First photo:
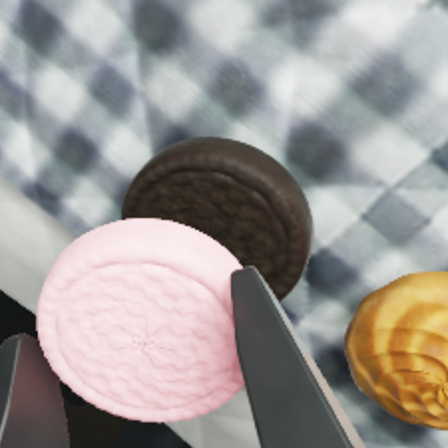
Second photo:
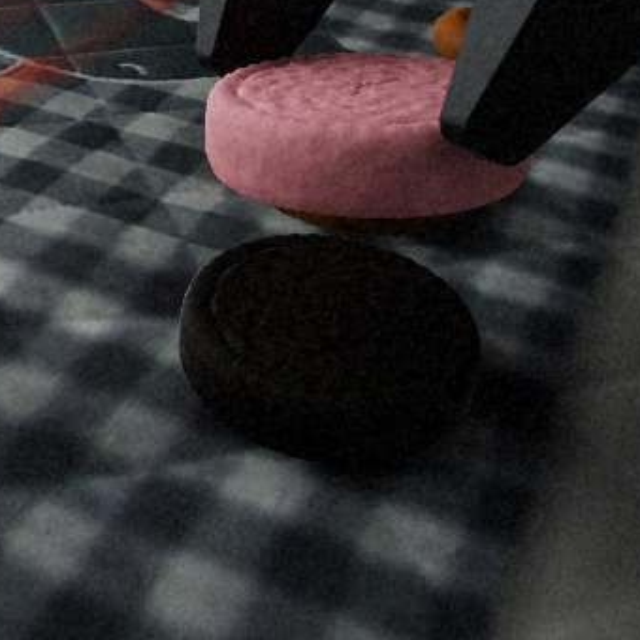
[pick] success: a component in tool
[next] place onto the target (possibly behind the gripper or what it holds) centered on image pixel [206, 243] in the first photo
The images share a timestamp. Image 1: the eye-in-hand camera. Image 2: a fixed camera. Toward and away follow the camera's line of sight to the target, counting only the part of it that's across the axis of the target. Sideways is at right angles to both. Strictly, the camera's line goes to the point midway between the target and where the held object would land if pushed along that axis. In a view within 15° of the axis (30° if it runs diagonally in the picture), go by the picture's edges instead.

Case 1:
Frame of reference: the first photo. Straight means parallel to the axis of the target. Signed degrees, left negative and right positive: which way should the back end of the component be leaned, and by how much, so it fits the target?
-9.4°
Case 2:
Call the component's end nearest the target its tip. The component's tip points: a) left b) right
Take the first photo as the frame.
a
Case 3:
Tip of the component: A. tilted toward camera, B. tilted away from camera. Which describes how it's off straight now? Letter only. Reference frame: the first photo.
B
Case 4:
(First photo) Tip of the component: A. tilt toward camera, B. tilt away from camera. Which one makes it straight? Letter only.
A
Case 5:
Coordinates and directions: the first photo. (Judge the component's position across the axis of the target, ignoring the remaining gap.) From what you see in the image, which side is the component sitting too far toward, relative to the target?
The left
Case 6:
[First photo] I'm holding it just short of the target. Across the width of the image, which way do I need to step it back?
To the right.
